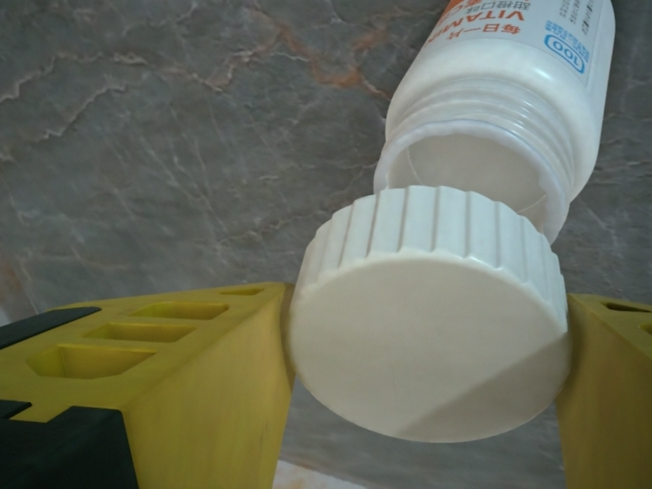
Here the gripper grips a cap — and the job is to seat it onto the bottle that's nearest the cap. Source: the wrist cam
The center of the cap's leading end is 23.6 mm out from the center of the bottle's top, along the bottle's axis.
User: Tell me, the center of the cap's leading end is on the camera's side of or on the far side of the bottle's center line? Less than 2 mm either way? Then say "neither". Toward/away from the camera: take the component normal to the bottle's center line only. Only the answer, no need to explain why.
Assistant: neither
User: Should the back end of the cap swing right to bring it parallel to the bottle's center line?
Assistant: No
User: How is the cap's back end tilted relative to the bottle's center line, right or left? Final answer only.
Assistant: Right
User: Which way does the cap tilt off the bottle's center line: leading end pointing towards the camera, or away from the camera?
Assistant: Away
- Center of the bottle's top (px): [462, 206]
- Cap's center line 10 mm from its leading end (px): [424, 337]
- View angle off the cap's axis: 43°
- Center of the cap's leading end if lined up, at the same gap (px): [432, 294]
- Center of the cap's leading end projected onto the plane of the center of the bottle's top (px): [458, 204]
